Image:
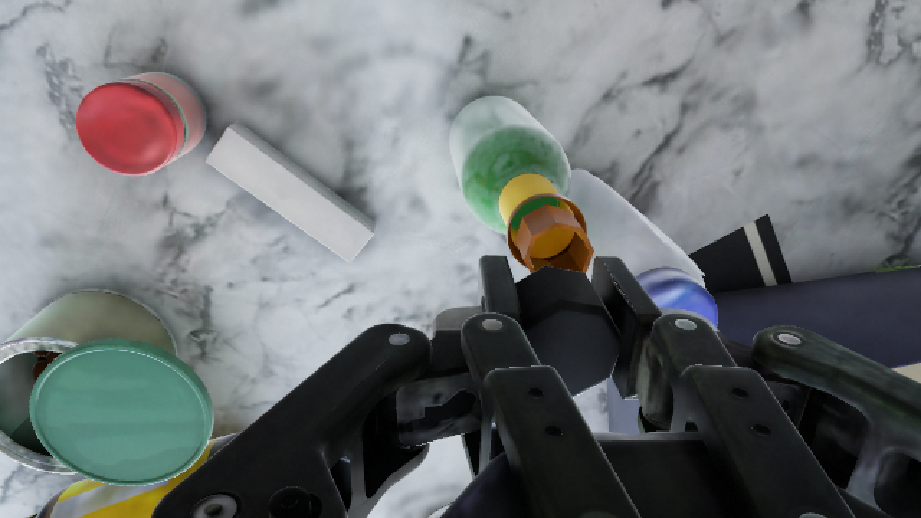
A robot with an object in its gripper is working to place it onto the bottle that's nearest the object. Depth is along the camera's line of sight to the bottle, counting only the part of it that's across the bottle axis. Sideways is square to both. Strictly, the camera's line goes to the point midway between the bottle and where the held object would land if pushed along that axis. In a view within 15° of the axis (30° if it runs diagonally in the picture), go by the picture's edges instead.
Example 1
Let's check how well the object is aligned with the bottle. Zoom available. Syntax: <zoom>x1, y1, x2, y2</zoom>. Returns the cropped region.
<zoom>450, 170, 690, 410</zoom>
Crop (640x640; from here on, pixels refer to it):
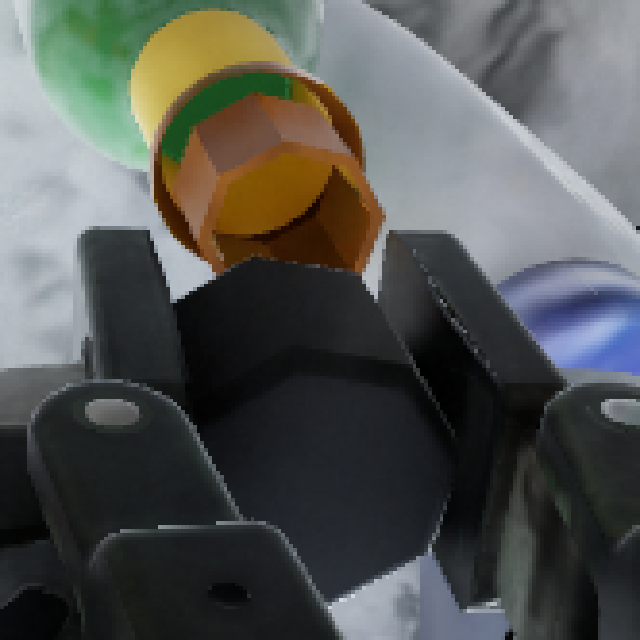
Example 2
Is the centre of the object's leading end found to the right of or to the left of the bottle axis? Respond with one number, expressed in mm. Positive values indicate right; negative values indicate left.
-9.1
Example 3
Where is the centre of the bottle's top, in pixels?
[291, 229]
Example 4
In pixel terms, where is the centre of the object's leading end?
[267, 371]
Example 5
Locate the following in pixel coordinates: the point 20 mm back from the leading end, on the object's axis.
[311, 481]
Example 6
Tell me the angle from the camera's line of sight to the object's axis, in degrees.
30.7°
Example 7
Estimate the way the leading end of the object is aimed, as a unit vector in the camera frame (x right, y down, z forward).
[-0.06, -0.41, 0.91]
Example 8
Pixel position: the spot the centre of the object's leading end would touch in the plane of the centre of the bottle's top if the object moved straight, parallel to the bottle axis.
[210, 244]
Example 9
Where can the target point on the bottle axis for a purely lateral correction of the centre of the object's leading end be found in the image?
[363, 353]
